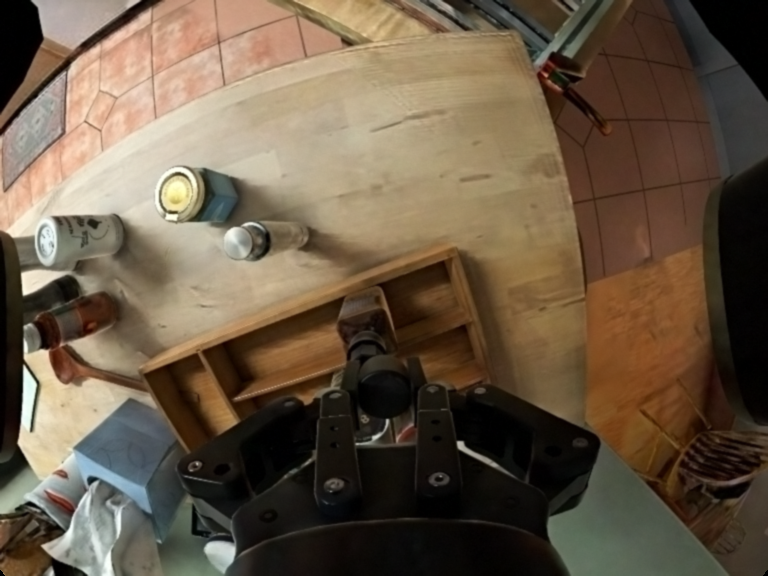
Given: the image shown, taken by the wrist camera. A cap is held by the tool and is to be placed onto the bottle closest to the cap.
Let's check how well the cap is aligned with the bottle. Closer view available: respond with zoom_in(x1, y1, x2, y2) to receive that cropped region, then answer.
zoom_in(320, 300, 440, 420)
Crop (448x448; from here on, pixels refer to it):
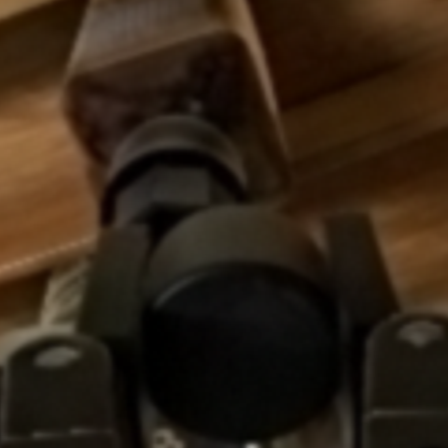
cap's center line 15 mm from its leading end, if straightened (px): (242, 339)
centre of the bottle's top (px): (176, 263)
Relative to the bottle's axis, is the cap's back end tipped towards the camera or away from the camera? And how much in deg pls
0°
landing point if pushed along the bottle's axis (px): (232, 238)
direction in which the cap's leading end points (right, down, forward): [-0.03, -0.18, 0.98]
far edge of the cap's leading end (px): (240, 368)
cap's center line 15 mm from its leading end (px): (240, 338)
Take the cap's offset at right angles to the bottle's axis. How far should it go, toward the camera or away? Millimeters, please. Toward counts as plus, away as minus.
-4 mm
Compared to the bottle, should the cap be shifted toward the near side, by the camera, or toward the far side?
Toward the far side, 4 mm.
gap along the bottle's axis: 17 mm
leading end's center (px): (237, 288)
